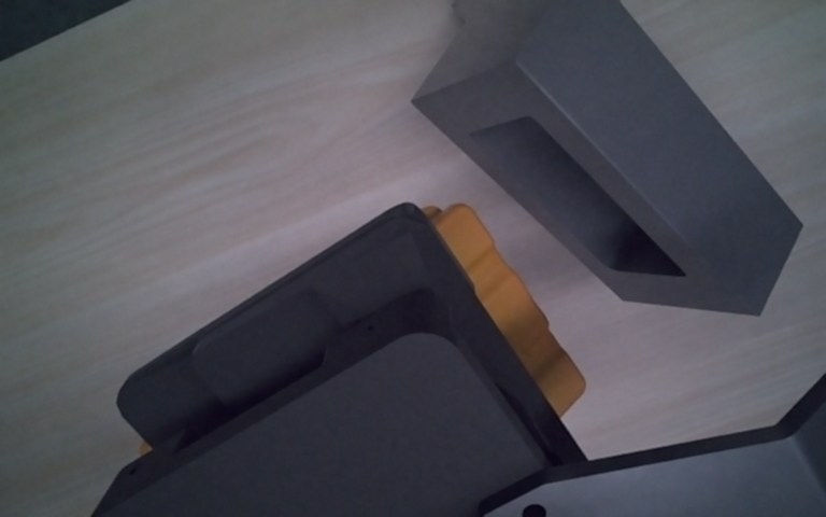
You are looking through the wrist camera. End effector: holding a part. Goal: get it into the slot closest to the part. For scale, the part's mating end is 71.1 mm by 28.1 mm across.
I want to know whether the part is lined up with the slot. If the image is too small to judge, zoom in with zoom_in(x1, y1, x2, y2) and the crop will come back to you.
zoom_in(300, 80, 720, 500)
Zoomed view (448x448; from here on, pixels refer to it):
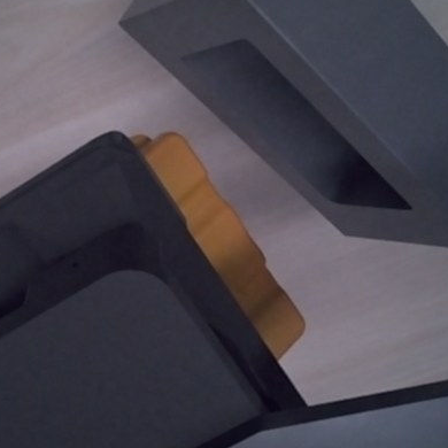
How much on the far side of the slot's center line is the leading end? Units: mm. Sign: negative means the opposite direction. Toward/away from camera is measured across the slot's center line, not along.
-0.5
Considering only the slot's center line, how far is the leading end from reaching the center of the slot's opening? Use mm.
36.3 mm
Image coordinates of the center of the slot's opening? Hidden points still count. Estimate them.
(296, 133)
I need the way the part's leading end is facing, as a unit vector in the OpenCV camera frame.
[0.73, -0.62, 0.29]
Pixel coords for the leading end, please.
(223, 227)
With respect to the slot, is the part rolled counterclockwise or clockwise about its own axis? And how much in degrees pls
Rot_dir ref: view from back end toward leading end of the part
1° counterclockwise
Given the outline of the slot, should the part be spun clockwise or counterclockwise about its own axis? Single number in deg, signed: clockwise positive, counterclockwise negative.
1
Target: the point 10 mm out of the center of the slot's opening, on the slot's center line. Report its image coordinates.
(280, 160)
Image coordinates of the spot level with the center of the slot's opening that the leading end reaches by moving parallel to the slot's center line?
(283, 125)
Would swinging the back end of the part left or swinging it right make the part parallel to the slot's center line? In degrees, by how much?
15° right
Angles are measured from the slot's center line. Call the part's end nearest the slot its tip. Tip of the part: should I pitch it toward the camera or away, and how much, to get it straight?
Toward, 6°
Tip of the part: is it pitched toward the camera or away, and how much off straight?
Away, 6°
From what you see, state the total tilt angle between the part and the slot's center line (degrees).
16
